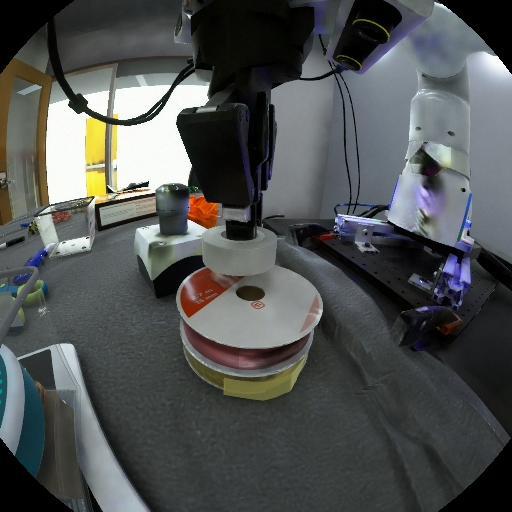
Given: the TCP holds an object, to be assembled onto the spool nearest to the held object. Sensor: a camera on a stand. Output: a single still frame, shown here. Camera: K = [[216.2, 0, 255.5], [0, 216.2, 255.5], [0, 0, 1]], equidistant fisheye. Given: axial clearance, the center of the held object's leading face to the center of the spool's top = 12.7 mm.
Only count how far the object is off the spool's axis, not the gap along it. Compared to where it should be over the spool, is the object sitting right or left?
left

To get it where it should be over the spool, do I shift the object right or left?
right

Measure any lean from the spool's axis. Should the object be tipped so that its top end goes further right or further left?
right

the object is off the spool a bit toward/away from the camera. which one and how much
away, 25.1 mm

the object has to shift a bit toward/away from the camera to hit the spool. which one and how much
toward, 25.1 mm
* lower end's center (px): [239, 258]
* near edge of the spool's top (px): [250, 347]
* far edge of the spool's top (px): [250, 260]
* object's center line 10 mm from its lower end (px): [239, 246]
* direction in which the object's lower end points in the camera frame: [-0.05, 0.91, 0.41]
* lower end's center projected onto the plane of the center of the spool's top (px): [238, 273]
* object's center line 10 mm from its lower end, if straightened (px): [239, 246]
